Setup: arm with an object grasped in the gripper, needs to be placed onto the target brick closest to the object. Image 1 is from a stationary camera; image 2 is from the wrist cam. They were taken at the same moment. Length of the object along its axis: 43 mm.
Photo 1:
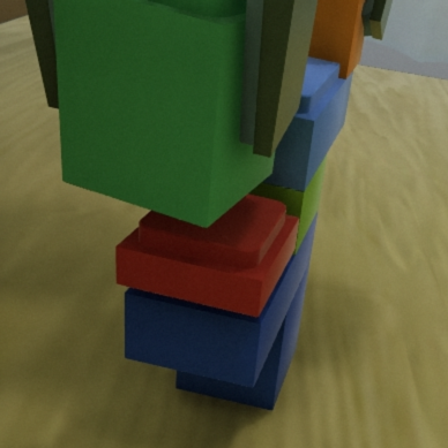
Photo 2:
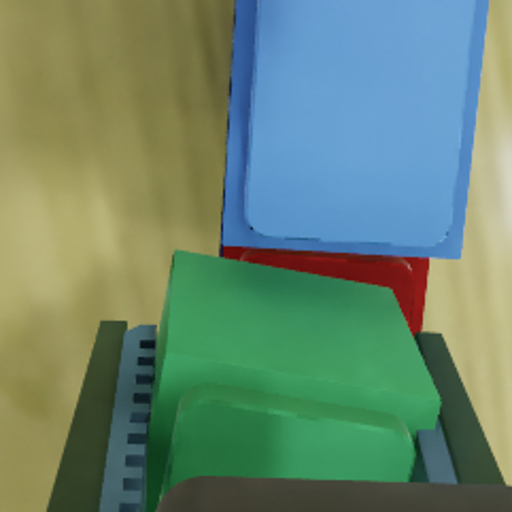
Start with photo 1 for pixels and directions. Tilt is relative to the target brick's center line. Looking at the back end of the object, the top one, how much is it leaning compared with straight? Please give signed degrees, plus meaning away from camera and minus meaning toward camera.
-2°

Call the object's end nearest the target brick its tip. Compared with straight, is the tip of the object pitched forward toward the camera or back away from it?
The tip is pitched back away from the camera.

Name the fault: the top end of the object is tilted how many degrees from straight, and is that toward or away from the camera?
2 degrees toward the camera

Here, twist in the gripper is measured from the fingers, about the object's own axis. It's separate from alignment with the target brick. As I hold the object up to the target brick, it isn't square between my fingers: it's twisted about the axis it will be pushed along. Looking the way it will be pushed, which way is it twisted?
Clockwise

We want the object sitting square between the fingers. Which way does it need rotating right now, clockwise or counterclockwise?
It needs rotating counterclockwise, by 9°.

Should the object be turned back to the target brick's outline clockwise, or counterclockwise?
counterclockwise

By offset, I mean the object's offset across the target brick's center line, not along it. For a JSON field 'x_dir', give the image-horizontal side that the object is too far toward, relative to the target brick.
left
